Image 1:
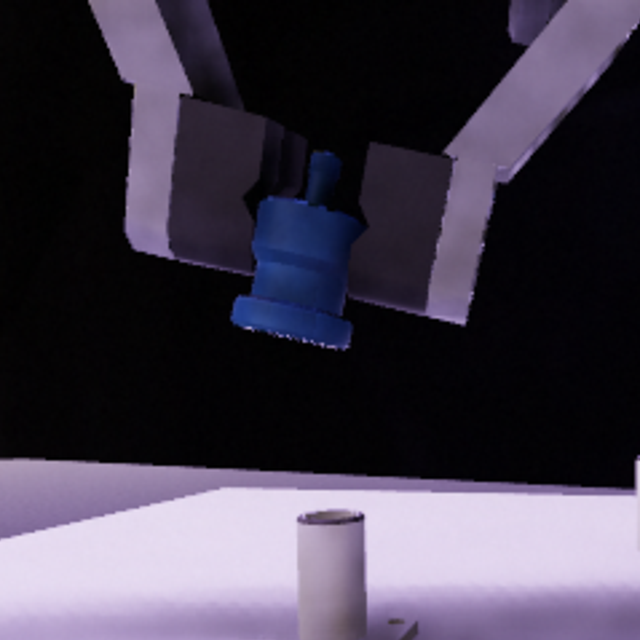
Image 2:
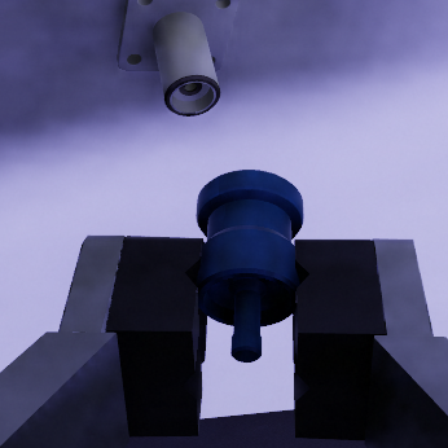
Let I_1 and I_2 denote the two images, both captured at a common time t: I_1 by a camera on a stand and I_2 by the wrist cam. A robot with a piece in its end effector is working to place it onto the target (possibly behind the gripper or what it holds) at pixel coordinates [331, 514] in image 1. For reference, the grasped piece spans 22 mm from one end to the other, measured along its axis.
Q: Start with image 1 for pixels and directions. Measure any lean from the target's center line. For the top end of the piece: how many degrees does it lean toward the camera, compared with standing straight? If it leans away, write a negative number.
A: +3°
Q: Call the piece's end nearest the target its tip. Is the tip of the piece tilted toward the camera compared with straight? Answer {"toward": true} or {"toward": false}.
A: {"toward": false}
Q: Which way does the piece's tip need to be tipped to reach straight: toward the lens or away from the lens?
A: Toward the lens, by 3°.
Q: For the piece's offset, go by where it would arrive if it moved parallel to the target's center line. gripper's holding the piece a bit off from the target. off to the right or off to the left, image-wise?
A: to the left
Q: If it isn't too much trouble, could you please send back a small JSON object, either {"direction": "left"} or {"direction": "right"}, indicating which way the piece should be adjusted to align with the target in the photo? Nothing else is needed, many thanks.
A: {"direction": "right"}
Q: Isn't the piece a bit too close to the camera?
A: Yes
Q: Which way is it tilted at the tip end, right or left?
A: left
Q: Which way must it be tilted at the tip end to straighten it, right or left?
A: right
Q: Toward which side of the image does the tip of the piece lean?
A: Left
